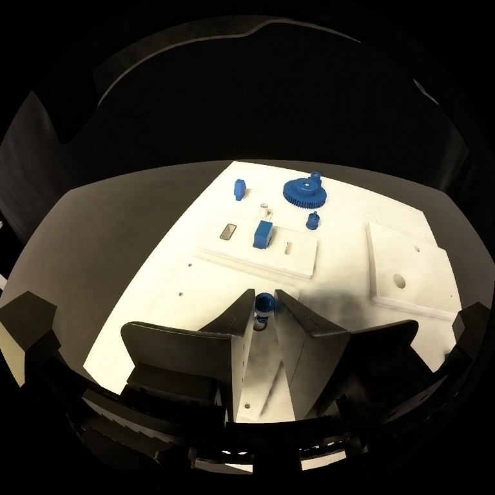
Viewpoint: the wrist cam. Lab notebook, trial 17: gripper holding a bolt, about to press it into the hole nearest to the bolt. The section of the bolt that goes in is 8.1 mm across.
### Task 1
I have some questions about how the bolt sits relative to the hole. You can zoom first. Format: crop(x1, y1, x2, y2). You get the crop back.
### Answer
crop(210, 260, 310, 360)
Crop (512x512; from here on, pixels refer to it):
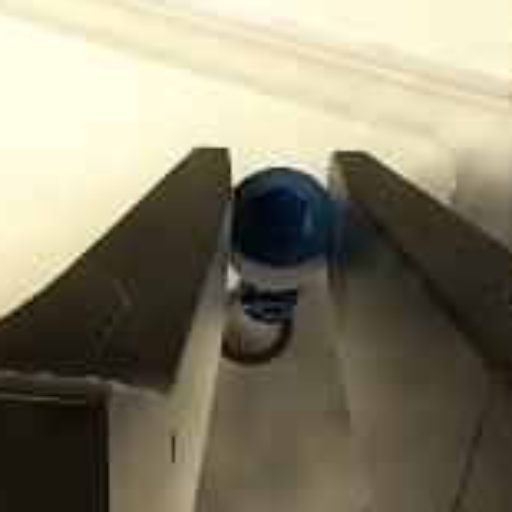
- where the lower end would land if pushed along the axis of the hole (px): [264, 317]
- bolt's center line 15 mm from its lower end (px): [274, 257]
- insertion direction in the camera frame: [0.03, 0.63, 0.77]
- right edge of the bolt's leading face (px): [298, 299]
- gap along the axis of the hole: 11 mm
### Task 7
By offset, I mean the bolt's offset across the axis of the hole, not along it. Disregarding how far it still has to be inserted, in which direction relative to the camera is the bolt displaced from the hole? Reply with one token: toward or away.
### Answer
away
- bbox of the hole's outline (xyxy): [220, 297, 280, 353]
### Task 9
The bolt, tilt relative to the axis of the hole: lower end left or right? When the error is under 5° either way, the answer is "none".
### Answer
none
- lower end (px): [268, 295]
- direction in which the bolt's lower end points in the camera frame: [0.02, 0.65, 0.76]
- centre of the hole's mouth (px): [250, 325]
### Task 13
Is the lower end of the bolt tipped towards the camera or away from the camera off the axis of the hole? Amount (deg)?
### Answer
1° towards
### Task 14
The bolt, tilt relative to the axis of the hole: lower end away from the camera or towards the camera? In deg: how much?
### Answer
1° towards
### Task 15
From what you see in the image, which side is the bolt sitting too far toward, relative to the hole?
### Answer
The right
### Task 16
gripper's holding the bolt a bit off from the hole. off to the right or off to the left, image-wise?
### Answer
to the right
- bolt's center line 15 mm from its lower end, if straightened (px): [274, 259]
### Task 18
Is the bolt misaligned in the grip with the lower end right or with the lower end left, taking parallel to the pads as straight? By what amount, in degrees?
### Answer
3° right
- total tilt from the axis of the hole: 1°
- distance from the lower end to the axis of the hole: 2 mm
